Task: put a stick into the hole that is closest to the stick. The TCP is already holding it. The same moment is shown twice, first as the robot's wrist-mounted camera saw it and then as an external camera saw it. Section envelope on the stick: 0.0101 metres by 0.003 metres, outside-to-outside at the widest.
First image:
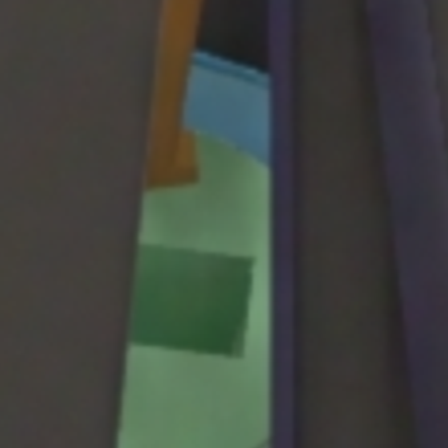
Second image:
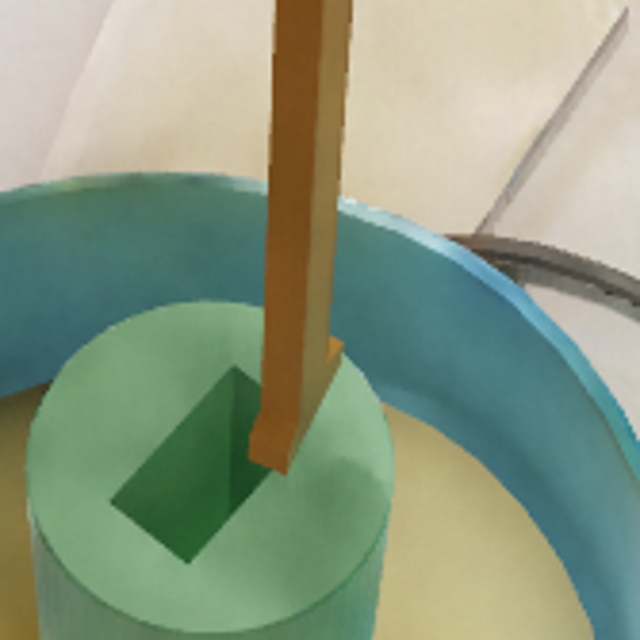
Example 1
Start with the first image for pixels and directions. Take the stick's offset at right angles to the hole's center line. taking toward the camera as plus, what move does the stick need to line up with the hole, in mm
+5 mm
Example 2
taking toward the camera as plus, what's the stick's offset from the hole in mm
-5 mm
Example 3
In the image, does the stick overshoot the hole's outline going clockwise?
No.
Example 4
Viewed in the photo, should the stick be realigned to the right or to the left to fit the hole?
Right
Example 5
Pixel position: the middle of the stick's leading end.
(129, 172)
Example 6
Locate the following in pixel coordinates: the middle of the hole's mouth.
(153, 295)
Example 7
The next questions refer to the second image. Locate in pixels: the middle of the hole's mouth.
(210, 463)
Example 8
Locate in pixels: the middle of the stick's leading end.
(295, 410)
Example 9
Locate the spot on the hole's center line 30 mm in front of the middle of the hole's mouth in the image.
(215, 277)
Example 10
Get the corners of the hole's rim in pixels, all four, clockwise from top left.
(233, 364), (314, 423), (188, 565), (106, 503)
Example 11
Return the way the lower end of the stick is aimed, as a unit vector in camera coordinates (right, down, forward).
[-0.03, 0.44, 0.90]
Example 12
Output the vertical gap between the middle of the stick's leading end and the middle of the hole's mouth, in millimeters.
11
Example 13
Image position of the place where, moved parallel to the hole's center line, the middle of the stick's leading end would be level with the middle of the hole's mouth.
(290, 476)
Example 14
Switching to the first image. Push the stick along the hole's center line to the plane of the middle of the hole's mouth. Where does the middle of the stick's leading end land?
(123, 224)
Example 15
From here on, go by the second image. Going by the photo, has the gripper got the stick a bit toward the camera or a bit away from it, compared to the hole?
A bit toward the camera, 1 mm.
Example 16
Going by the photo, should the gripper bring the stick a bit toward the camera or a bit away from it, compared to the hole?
A bit away from the camera, 1 mm.
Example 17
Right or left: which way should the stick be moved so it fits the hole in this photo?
left
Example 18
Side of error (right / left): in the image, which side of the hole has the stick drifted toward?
Right
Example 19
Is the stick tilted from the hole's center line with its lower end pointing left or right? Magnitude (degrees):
0 degrees
